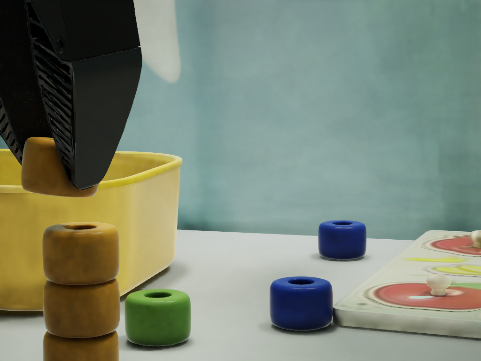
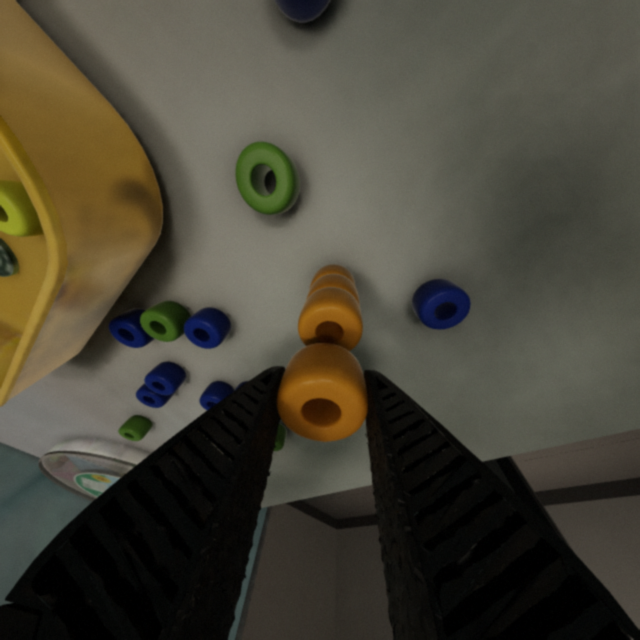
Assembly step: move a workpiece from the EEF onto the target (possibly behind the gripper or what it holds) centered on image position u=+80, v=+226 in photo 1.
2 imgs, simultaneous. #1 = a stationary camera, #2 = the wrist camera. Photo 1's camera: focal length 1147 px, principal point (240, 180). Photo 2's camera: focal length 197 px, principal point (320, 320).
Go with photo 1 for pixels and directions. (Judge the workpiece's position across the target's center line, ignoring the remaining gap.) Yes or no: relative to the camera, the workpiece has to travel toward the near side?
No
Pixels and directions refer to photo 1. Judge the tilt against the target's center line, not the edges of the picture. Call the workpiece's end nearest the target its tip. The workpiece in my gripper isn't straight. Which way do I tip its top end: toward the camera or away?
Toward the camera.
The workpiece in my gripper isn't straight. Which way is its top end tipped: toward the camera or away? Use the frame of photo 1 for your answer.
Away from the camera.
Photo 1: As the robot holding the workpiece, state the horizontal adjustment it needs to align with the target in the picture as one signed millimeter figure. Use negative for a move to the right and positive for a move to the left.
-8 mm
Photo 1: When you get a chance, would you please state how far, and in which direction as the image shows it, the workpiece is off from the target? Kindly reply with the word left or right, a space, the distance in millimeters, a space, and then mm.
left 8 mm
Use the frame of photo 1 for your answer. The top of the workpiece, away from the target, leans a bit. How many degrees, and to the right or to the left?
7° to the right
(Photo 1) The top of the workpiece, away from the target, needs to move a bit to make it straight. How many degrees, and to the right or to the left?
7° to the left
